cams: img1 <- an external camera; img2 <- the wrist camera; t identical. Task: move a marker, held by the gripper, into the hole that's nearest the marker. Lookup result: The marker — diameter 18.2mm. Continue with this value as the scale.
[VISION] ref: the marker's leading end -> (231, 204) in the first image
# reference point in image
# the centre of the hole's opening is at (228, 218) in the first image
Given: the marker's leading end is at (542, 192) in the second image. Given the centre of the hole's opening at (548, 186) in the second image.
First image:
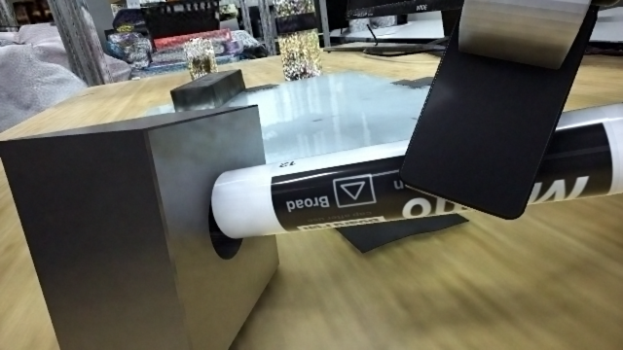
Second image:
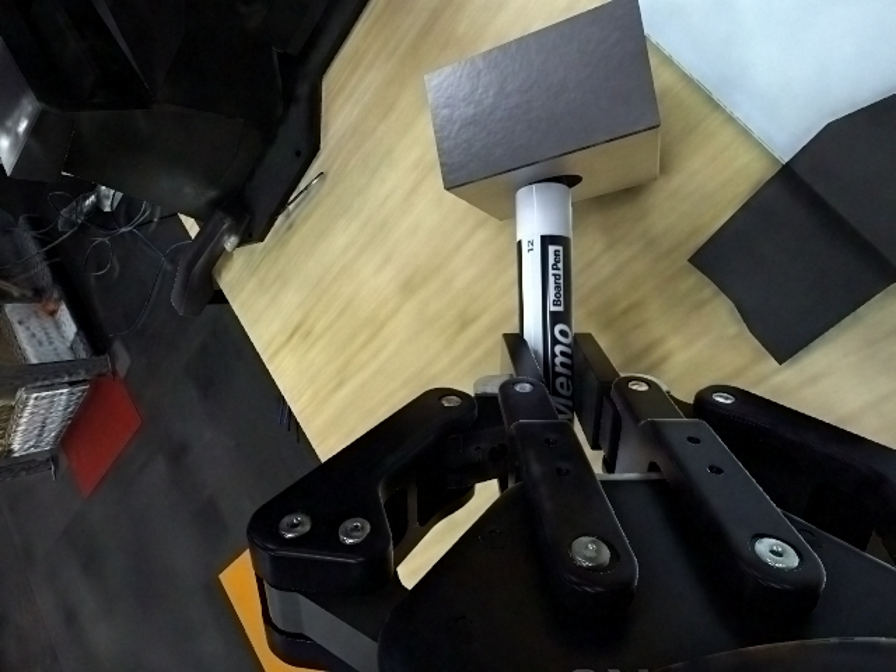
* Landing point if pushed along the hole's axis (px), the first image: (223, 205)
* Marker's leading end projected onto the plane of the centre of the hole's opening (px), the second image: (541, 185)
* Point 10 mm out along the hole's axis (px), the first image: (262, 217)
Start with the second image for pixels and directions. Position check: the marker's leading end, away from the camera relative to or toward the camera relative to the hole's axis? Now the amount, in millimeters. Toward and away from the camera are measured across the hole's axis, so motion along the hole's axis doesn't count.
Toward, 4.1 mm
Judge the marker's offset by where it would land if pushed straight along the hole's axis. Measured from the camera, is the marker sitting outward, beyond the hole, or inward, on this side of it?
Inward
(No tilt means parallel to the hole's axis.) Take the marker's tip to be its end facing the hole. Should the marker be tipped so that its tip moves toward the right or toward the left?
Its tip should move toward the left.
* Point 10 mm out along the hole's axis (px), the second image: (554, 215)
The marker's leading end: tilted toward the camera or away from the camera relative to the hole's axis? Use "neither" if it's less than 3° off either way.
Away
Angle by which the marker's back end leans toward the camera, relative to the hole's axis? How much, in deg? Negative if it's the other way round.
7
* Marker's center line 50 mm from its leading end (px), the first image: (422, 176)
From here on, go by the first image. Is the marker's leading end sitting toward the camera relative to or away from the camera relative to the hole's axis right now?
Toward
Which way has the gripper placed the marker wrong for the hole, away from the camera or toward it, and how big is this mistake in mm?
Toward the camera, 3.0 mm.
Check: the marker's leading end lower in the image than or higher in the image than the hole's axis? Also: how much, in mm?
Higher, 3.6 mm
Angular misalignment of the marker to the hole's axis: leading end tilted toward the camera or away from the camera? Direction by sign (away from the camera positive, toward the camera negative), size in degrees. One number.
10
